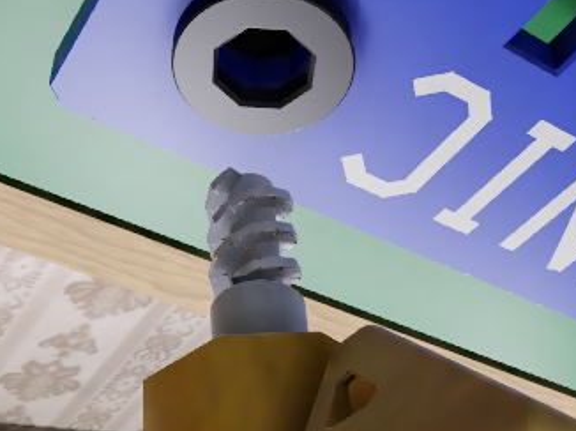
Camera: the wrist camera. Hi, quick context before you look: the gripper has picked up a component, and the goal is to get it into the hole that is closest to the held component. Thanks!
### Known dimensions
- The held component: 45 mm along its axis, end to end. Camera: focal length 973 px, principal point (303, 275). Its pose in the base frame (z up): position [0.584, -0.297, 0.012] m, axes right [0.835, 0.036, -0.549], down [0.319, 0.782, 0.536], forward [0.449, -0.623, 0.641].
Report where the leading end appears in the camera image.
(248, 188)
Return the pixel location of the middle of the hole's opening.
(263, 69)
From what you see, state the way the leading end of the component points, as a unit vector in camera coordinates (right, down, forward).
[-0.09, -0.80, 0.59]
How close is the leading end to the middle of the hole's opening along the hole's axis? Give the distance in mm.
20 mm
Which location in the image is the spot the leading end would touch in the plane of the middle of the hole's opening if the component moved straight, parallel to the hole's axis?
(248, 80)
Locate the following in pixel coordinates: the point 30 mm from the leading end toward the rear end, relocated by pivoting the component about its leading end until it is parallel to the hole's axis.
(248, 405)
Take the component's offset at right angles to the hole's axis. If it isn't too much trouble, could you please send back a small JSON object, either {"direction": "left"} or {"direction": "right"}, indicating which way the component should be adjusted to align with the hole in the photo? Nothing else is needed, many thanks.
{"direction": "right"}
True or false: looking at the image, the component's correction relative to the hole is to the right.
True
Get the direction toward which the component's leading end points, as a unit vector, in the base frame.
[-0.07, -1.00, 0.00]
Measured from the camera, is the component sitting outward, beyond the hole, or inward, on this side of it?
Outward
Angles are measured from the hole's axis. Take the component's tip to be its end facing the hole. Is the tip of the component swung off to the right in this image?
No.
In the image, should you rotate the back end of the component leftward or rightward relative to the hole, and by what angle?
Leftward, 3°
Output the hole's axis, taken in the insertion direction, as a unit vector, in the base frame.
[0.00, -1.00, 0.00]
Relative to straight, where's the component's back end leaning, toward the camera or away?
It's leaning away from the camera.
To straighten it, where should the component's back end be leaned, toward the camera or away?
It should be leaned toward the camera.
